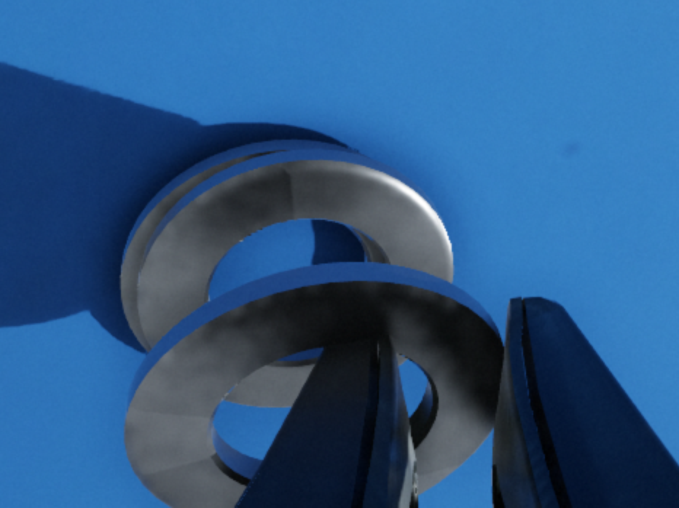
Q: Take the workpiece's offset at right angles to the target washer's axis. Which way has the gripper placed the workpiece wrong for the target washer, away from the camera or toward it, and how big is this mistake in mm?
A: Toward the camera, 6 mm.

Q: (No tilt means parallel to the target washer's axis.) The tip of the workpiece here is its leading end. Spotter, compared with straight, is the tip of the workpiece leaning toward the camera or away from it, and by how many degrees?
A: Toward the camera, 7°

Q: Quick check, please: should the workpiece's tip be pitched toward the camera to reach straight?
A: No
